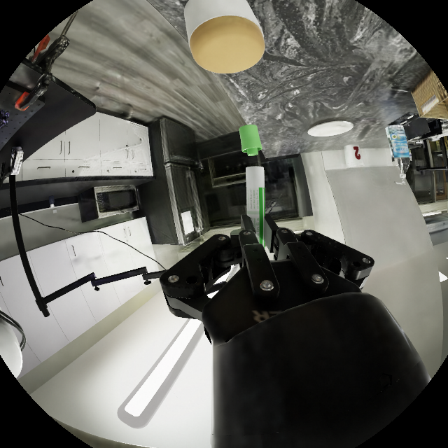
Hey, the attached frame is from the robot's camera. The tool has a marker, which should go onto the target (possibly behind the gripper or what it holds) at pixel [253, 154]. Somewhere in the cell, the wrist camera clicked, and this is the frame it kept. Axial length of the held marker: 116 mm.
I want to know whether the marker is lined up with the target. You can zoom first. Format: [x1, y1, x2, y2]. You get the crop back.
[220, 110, 320, 210]
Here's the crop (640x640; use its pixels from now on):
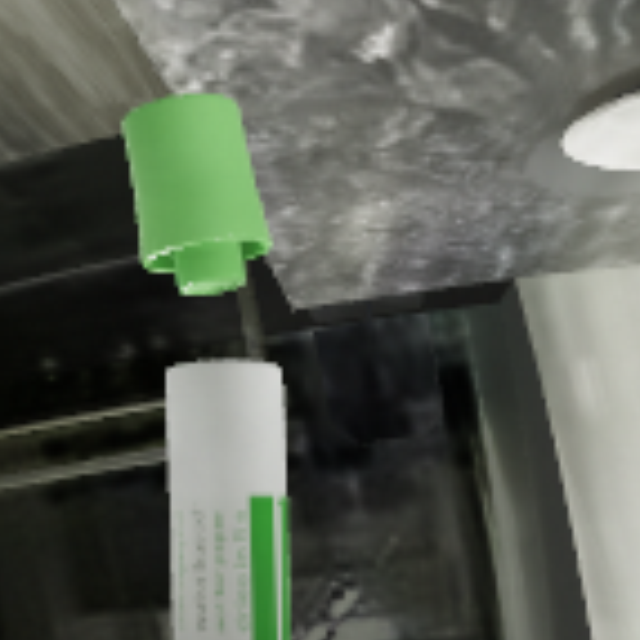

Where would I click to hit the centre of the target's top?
(213, 287)

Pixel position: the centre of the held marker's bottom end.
(223, 367)

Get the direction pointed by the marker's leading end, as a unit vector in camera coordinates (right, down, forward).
[-0.04, -0.99, -0.17]

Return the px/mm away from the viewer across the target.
1.4

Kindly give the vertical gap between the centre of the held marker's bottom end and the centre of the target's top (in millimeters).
11.1 mm

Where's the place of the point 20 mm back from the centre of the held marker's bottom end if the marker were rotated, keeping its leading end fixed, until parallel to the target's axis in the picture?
(245, 502)

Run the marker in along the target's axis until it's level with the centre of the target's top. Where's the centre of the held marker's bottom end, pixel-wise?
(210, 294)

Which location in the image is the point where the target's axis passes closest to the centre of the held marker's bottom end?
(226, 362)

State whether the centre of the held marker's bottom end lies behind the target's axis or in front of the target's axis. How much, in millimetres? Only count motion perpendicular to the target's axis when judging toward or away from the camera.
Unclear from this view: somewhere between 6.0 mm in front and 8.0 mm behind. I'd look again from closer, or from another side.

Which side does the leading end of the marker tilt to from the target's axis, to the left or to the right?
Right

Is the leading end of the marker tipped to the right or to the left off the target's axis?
Right

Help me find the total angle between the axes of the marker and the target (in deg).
7 degrees
